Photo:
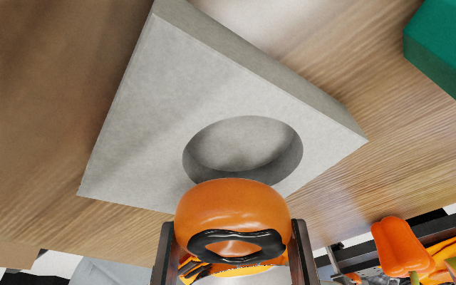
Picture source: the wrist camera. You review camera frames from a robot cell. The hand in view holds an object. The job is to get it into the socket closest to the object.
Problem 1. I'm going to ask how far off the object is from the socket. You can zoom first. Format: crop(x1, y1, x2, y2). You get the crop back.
crop(160, 50, 390, 280)
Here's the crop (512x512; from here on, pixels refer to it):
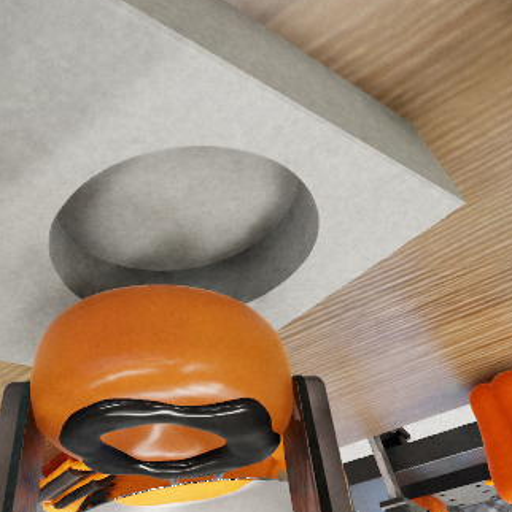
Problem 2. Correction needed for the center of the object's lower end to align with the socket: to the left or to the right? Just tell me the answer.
right
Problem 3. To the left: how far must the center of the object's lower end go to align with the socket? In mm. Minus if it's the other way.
-9
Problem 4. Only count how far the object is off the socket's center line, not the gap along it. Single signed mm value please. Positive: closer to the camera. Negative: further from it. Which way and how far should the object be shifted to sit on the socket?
24
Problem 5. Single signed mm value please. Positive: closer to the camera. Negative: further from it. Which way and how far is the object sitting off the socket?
-24
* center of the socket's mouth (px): (186, 248)
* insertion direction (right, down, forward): [-0.10, -0.73, 0.67]
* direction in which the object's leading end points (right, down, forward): [-0.01, -0.75, 0.66]
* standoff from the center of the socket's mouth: 9 mm
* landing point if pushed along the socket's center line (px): (156, 307)
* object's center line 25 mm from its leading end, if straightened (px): (173, 442)
